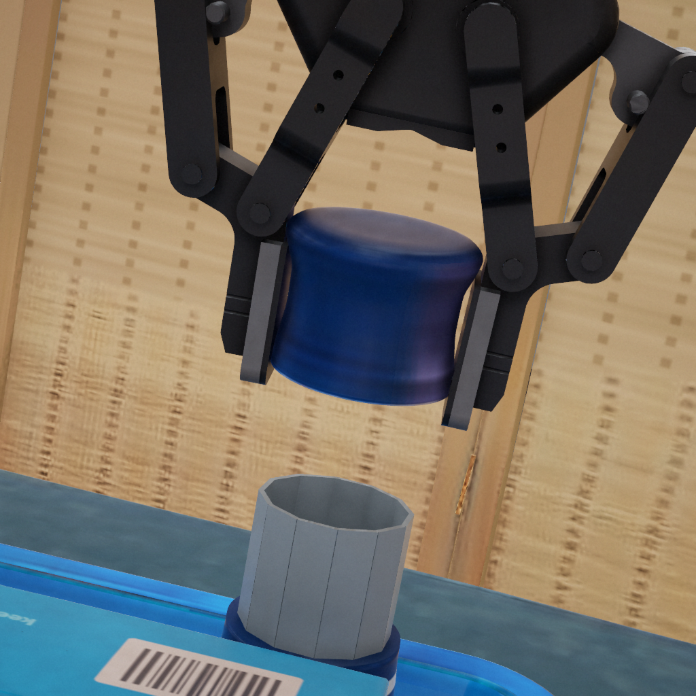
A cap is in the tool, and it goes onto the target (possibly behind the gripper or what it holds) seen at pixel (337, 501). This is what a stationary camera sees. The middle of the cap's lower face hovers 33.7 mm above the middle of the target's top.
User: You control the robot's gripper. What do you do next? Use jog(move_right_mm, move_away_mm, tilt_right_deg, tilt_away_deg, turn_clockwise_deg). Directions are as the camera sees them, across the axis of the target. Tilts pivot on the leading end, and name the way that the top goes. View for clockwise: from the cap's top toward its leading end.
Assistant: jog(0.0, -4.8, 0, 3, 0)
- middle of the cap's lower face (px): (361, 373)
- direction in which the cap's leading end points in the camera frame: [-0.17, 0.94, 0.28]
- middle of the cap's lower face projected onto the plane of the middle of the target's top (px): (338, 495)
